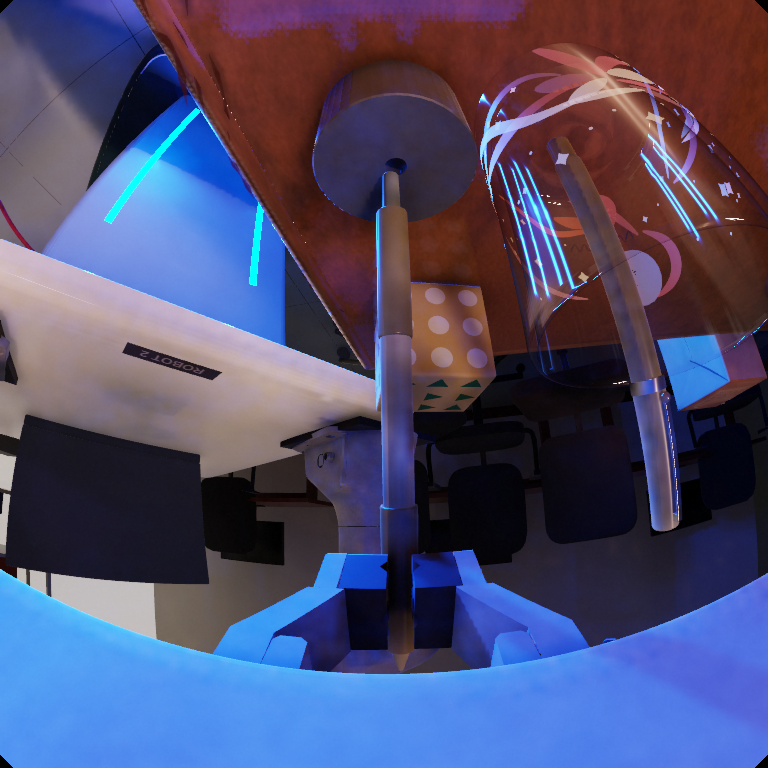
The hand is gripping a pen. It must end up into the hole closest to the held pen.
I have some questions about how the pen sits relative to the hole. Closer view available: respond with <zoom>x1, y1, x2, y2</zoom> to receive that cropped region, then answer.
<zoom>330, 150, 450, 270</zoom>
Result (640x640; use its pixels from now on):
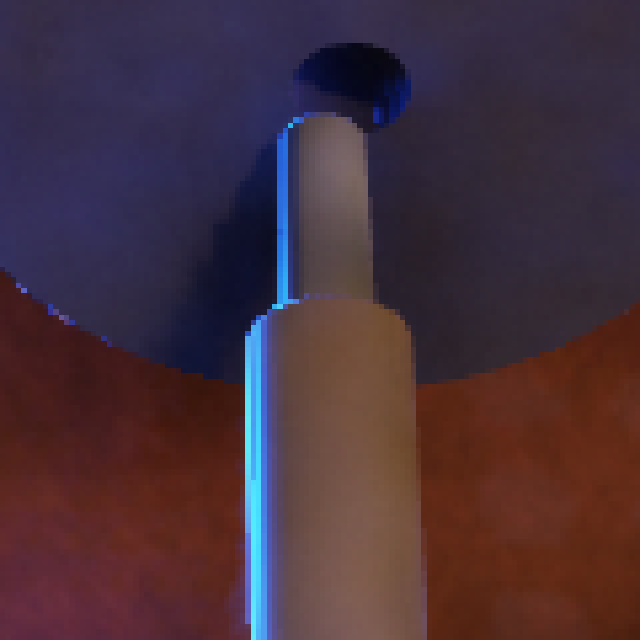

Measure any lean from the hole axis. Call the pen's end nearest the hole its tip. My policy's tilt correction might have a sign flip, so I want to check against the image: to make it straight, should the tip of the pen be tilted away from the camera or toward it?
The tip should be tilted away from the camera.

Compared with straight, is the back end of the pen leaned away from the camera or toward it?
Away from the camera

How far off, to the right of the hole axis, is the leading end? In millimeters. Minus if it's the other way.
-1.8

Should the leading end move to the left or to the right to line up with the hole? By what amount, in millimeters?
1.8 mm right

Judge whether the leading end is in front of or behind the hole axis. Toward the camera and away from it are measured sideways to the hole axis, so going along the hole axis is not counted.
behind

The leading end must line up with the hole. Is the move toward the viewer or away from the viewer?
toward
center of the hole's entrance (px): (351, 89)
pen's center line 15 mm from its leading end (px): (329, 347)
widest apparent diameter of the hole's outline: 120 px
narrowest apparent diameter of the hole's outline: 94 px
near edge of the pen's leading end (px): (319, 109)
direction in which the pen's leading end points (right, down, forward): [-0.02, -0.99, 0.12]

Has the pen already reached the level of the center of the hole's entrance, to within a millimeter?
yes
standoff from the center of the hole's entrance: 0.9 mm
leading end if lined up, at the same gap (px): (351, 98)
